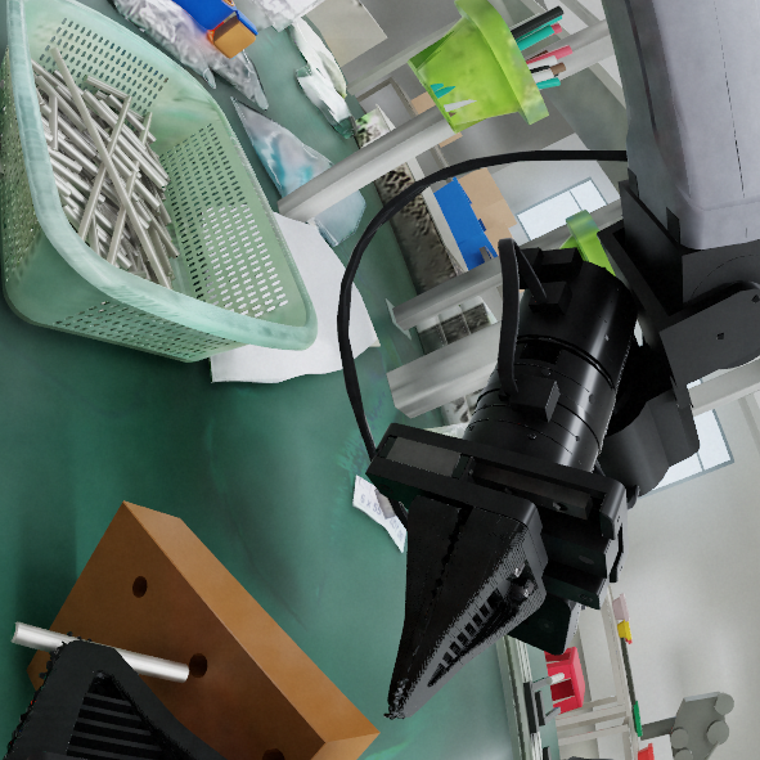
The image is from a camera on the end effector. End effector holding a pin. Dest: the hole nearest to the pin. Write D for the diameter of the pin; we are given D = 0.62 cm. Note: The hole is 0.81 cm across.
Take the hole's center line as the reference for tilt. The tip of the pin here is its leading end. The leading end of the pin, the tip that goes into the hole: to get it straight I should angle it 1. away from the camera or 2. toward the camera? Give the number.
1
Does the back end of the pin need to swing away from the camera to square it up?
No
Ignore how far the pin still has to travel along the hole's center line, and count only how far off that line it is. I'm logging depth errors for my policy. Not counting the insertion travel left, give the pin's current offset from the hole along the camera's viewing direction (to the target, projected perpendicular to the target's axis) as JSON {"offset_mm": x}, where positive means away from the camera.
{"offset_mm": 2}
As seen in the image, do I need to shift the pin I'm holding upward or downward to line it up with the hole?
upward
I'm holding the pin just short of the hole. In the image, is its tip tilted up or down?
Down
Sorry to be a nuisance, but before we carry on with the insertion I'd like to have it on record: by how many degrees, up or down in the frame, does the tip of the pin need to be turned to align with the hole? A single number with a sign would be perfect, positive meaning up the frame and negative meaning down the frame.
+8°
